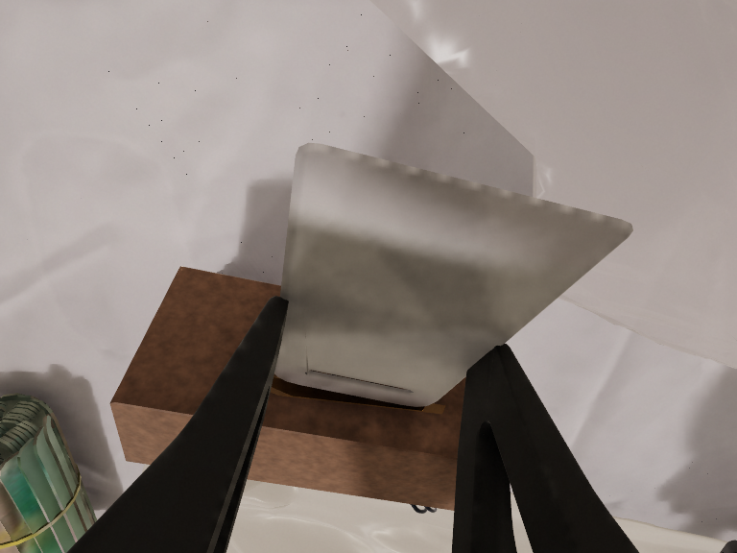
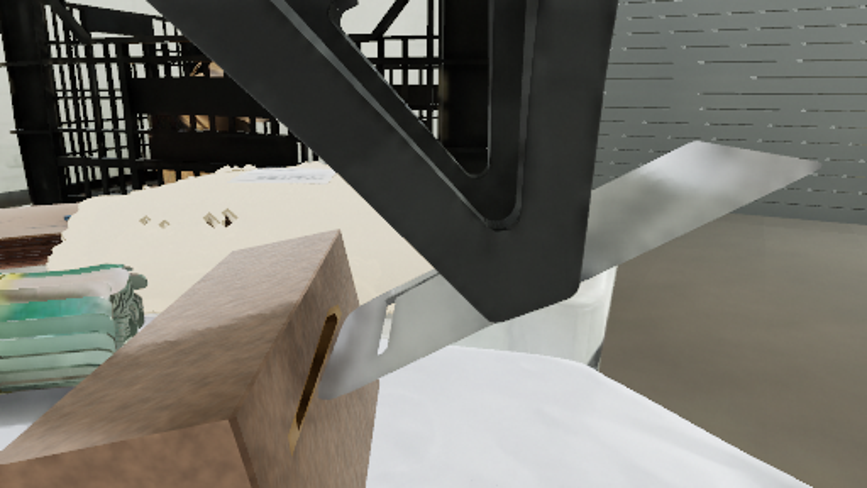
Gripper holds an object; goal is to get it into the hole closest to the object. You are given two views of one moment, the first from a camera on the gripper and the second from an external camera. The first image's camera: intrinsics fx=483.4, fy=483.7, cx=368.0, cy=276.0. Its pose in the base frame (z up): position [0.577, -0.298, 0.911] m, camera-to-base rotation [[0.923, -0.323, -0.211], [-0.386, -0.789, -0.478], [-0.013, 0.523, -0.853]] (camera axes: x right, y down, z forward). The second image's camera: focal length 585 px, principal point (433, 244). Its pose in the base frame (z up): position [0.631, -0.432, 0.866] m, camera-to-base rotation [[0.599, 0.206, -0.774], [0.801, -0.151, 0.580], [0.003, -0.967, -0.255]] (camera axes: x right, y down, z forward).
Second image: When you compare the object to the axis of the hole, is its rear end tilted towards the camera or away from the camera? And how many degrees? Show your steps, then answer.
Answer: If it were straight, the object would be seen about 76° from end-on
It's seen about 70° from end-on
Its rear end leans 76 - 70 = 6° towards the camera, so its leading end points away from the camera
Final answer: 6° towards

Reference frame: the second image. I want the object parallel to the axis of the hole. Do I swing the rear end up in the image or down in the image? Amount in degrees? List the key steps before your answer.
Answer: Leading end at (330, 352)
50 mm back along its center line: (563, 239)
If it were straight, that would be at (581, 301)
The difference has a component of 62.5 px up in the image
At about 5.27 px/mm, that's 62.5 / 5.27 = 11.9 mm
Its rear end leans asin(11.9 / 50) = 14° that way, so its leading end points down in the image
Final answer: 14° down

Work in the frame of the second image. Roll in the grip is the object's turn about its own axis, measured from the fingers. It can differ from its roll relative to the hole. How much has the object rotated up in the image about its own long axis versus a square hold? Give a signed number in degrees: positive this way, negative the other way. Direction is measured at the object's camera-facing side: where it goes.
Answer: 1

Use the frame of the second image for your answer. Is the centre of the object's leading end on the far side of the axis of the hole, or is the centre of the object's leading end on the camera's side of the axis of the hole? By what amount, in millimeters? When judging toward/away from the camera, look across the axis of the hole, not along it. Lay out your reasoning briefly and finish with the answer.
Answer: The second image: leading end at (330, 352), hole at (318, 354)
The first image: leading end at (350, 394), hole at (344, 397)
Let g be the gap along the axis, d the offset away from the second image's camera, and s the offset downward in the second image
s ≈ -0.1 mm
In the second image it looks 2.2 mm out along the axis: 0.97 g + 0.25 d = 2.2
In the first image it looks 1.5 mm across the axis (right is positive): -0.98 d + 0.21 s = 1.5
Solving: g = 2.7 mm, d = -1.6 mm
Final answer: 1.6 mm to the camera's side

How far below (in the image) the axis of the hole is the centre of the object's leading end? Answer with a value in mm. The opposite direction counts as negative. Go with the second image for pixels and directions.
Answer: -0.1

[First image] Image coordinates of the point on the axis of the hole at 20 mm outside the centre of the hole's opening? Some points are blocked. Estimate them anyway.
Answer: (358, 353)

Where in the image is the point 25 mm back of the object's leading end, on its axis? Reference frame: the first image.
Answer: (370, 363)

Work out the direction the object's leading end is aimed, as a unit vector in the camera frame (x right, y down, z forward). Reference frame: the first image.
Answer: [-0.21, 0.49, 0.84]

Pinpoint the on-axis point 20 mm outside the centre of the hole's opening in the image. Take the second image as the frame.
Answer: (417, 335)

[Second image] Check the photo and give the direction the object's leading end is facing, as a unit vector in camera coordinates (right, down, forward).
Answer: [-0.89, 0.44, 0.11]

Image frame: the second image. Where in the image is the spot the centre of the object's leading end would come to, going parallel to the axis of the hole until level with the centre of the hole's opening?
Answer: (316, 354)

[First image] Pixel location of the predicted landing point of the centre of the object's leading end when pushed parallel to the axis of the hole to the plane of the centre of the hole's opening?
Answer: (348, 400)
